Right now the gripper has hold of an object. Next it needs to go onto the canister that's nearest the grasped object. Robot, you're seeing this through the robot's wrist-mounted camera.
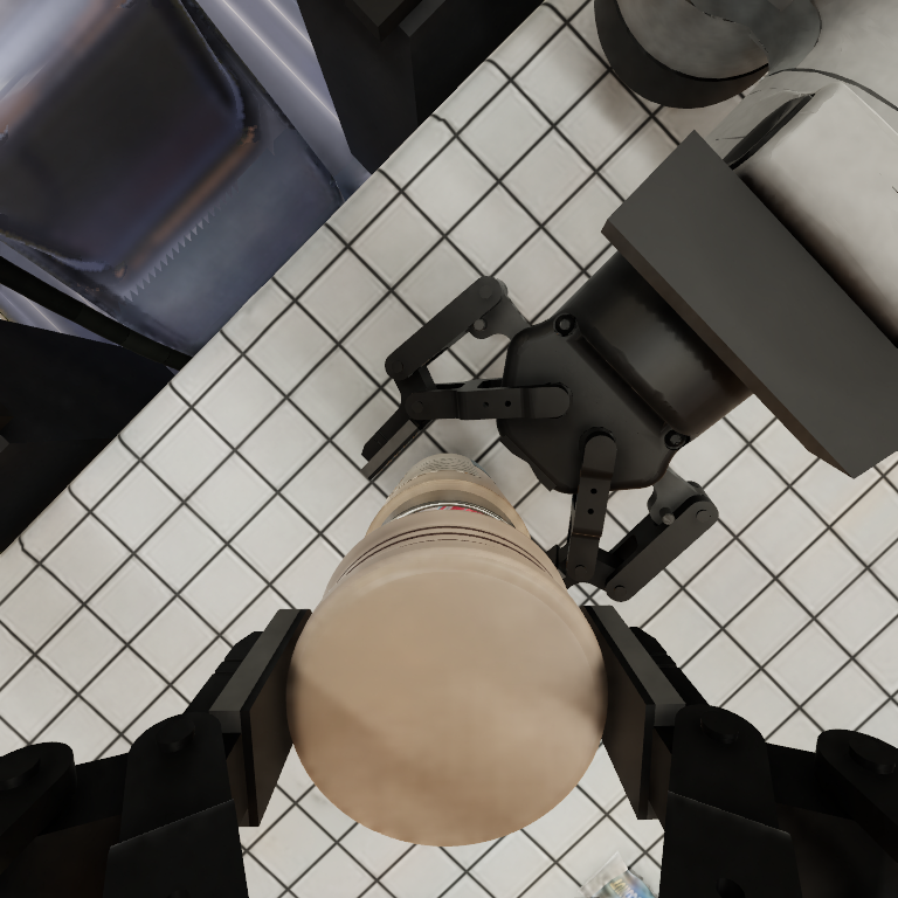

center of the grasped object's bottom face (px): (446, 631)
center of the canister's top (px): (447, 590)
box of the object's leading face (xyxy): [319, 509, 571, 744]
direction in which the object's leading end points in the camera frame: [-0.02, -0.15, 0.99]
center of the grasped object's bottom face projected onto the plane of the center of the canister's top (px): (446, 592)
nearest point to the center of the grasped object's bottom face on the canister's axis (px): (448, 628)
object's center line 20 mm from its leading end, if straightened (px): (446, 670)
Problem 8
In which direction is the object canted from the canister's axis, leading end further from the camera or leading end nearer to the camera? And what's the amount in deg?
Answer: nearer, 5°
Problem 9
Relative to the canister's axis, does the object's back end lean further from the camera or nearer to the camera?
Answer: further
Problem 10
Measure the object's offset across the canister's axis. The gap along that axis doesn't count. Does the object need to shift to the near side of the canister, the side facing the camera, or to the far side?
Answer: near
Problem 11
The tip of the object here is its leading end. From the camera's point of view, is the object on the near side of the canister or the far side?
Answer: The far side.
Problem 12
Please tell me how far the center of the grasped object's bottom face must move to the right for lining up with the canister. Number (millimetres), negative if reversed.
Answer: 0.5
